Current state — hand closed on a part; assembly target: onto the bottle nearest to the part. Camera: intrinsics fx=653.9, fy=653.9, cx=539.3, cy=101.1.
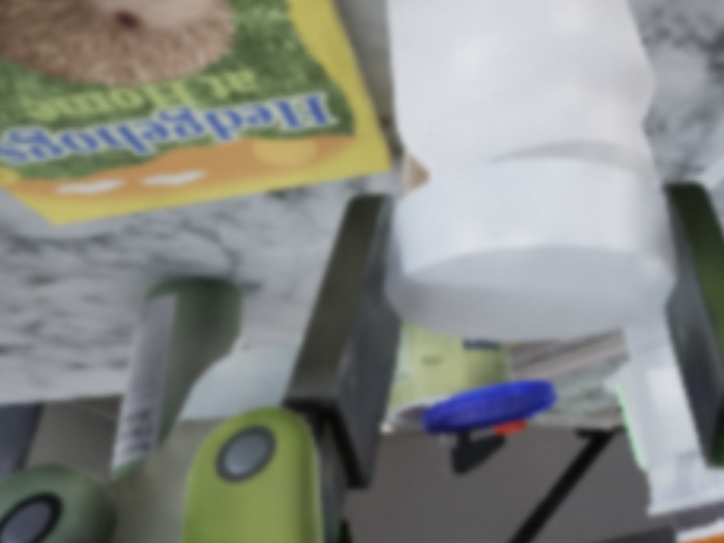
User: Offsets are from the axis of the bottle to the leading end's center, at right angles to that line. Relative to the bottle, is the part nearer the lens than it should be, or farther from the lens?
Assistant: Nearer
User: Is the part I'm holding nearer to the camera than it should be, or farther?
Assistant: It's nearer than it should be.
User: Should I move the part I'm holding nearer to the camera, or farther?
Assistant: I should move it farther.
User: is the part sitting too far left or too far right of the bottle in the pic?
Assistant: too far left
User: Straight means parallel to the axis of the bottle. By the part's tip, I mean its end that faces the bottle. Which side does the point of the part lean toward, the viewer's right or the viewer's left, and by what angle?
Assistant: The viewer's right, 8°
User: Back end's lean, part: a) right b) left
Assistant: b
